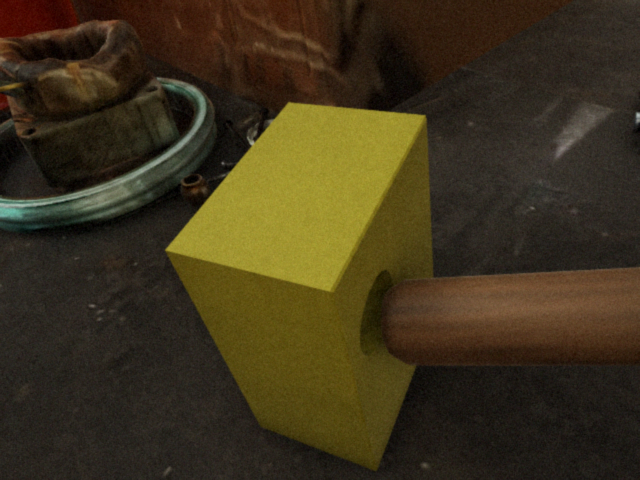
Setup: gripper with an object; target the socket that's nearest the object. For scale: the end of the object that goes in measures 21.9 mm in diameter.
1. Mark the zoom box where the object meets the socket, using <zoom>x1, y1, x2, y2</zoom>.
<zoom>270, 120, 600, 450</zoom>
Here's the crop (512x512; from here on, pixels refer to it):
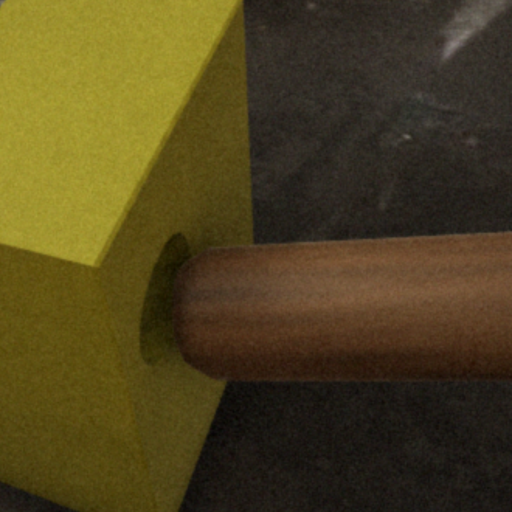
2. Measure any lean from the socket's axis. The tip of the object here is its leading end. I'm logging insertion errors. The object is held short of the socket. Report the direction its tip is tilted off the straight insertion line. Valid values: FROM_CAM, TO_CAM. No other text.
FROM_CAM
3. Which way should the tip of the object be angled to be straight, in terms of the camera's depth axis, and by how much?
Toward the camera, 3.9°
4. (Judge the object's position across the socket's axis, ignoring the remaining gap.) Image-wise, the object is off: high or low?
Low
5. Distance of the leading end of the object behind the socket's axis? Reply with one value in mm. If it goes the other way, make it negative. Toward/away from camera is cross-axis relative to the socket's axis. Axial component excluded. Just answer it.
3.0
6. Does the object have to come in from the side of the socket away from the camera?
Yes
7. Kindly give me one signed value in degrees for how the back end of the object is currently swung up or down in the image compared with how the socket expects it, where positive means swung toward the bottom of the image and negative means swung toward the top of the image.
-15.2°
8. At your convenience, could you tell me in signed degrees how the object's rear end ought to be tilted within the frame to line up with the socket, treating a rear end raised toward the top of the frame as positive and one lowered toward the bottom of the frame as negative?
-15.2°
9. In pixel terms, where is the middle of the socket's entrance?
(166, 299)
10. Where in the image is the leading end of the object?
(186, 313)
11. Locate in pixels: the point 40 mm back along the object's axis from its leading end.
(443, 308)
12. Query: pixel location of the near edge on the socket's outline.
(145, 293)
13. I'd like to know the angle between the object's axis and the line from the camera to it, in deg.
71.6°
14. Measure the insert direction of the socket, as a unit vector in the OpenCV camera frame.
[-0.89, -0.19, 0.41]
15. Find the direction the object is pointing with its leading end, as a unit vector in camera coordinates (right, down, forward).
[-0.90, 0.09, 0.43]
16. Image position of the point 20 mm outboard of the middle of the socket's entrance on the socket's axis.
(284, 329)
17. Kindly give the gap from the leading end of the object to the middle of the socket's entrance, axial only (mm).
3.3 mm
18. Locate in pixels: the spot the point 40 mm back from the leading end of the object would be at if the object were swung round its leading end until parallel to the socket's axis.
(439, 380)
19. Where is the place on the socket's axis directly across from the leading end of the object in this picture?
(184, 303)
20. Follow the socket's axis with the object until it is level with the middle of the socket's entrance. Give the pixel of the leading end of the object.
(168, 309)
